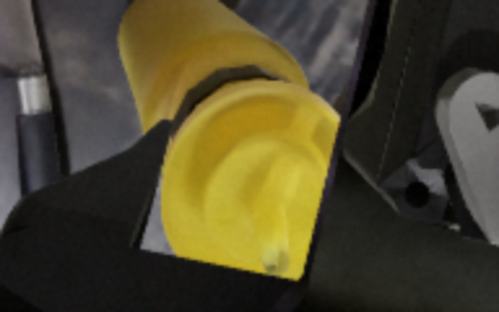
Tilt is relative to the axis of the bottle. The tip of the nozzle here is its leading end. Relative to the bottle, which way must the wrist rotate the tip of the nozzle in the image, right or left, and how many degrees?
Left, 10 degrees
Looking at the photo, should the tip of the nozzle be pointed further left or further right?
It should be pointed further left.
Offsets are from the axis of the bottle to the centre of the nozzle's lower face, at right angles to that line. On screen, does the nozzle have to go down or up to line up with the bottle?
Down
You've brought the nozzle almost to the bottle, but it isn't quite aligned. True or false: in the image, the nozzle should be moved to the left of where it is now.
False
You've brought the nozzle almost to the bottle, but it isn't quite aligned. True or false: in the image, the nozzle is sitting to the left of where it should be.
True
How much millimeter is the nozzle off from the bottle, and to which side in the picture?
5.9 mm to the left
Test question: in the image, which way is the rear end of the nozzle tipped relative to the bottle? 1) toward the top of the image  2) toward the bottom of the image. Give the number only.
1
